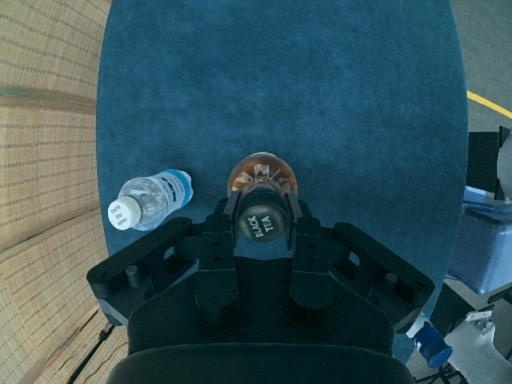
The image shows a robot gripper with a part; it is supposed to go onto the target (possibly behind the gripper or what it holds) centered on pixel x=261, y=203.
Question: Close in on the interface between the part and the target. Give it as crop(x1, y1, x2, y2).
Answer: crop(230, 170, 330, 270)
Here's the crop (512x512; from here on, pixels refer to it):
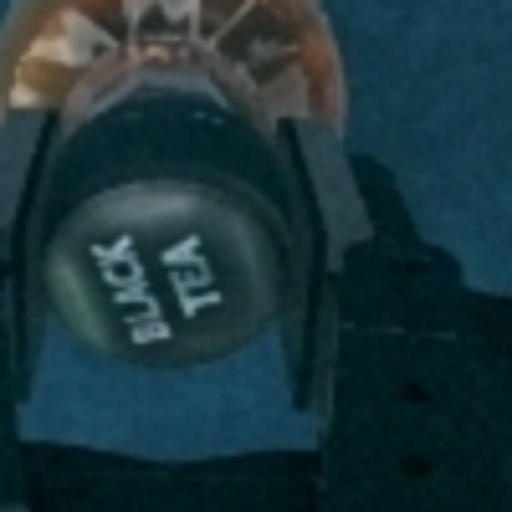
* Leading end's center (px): [167, 198]
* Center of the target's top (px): [163, 172]
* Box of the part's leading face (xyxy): [46, 94, 287, 290]
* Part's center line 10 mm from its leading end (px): [166, 248]
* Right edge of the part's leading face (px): [288, 199]
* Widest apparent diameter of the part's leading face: 241 px
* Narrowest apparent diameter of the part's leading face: 195 px
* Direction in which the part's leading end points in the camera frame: [0.03, -0.53, 0.85]
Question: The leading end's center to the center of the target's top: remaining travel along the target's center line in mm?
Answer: Can't tell exactly from nearly end-on: probably 8 to 25 mm. A look from the side would help.
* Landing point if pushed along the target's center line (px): [167, 174]
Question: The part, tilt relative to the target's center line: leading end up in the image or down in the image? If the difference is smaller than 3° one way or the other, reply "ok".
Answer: Up
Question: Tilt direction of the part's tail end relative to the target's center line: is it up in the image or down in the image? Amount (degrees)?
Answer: 21° down
